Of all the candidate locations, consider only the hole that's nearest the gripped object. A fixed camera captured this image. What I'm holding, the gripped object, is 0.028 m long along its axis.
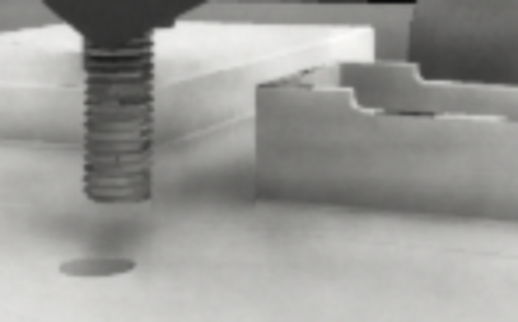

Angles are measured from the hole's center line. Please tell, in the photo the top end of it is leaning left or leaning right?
right
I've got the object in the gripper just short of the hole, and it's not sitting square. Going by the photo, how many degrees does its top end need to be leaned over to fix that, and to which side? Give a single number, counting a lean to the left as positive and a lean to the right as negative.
2.3°
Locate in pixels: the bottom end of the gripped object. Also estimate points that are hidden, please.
(117, 195)
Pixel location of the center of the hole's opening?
(97, 265)
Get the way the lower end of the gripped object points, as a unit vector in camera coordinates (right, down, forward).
[-0.03, 0.99, 0.12]
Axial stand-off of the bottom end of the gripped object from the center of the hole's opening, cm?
0.8 cm
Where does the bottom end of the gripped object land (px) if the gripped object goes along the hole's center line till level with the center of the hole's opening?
(118, 262)
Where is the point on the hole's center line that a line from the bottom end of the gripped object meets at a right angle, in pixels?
(95, 197)
